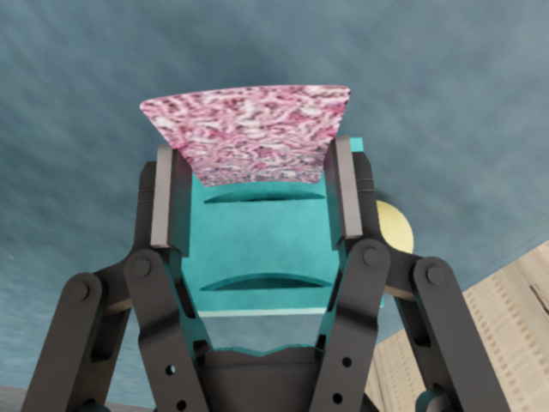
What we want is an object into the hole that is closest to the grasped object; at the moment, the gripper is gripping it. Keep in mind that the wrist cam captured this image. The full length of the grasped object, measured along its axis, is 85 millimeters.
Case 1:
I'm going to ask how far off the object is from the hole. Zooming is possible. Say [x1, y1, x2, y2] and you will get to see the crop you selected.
[100, 0, 390, 290]
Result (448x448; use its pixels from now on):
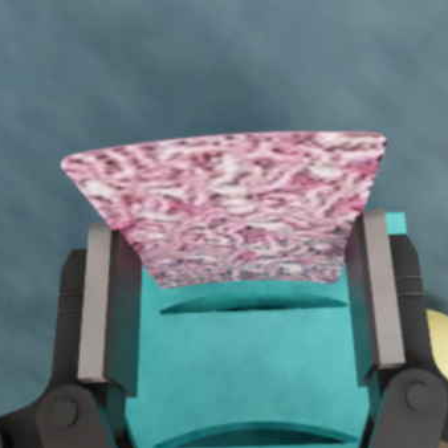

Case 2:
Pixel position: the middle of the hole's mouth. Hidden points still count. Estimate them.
(253, 300)

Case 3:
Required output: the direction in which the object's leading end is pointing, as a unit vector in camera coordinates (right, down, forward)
[0.02, 0.21, 0.98]

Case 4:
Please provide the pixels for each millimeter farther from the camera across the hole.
2.9

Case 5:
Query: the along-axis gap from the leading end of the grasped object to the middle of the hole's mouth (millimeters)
3 mm

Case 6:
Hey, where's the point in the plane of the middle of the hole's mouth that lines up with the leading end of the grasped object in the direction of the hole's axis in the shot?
(250, 286)

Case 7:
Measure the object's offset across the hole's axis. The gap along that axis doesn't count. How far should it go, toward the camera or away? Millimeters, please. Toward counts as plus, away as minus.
+5 mm

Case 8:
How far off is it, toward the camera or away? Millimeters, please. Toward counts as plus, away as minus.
-5 mm

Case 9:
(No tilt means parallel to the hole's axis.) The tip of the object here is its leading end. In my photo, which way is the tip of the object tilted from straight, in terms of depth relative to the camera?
Away from the camera

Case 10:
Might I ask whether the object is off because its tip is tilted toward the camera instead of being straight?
No

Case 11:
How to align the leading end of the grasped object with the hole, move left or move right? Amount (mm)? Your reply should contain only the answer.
0 mm
